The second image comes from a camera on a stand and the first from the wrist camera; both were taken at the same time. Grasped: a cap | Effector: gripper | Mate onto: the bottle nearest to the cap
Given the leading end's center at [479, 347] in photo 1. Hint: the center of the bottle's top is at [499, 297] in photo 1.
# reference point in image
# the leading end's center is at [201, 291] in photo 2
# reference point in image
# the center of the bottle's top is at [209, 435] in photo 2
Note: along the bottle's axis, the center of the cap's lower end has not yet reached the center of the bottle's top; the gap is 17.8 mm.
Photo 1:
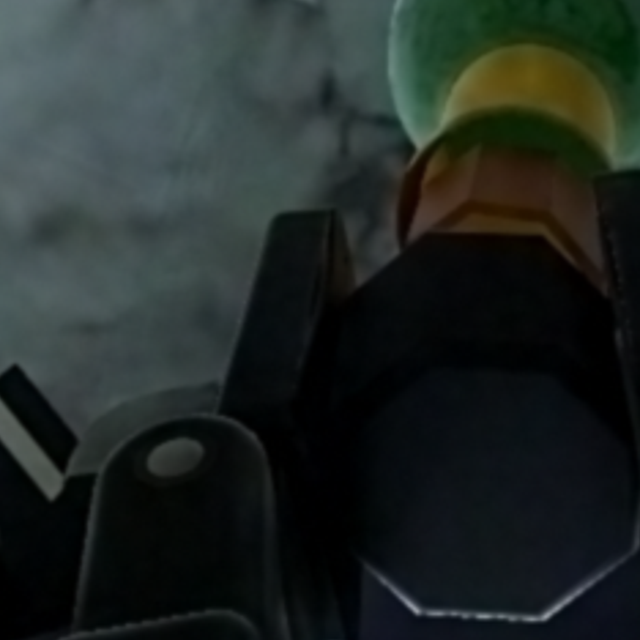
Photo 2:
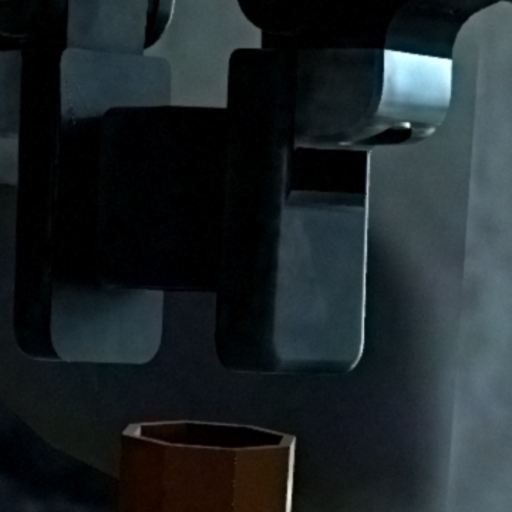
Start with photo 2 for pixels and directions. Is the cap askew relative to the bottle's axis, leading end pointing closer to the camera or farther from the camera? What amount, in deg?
7° closer
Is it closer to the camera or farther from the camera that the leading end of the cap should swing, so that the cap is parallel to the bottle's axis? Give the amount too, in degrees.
7° farther
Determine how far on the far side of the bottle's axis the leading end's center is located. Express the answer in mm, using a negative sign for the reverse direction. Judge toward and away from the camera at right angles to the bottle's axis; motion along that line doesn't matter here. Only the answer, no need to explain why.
-3
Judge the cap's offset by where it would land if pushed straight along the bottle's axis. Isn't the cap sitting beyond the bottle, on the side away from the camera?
No
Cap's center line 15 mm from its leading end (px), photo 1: [483, 444]
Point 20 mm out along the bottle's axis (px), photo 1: [483, 392]
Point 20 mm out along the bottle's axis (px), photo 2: [218, 271]
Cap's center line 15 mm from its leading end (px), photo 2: [206, 166]
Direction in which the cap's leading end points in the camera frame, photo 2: [-0.04, 1.00, 0.02]
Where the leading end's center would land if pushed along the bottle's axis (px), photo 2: [192, 437]
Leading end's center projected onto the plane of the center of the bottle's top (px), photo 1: [494, 268]
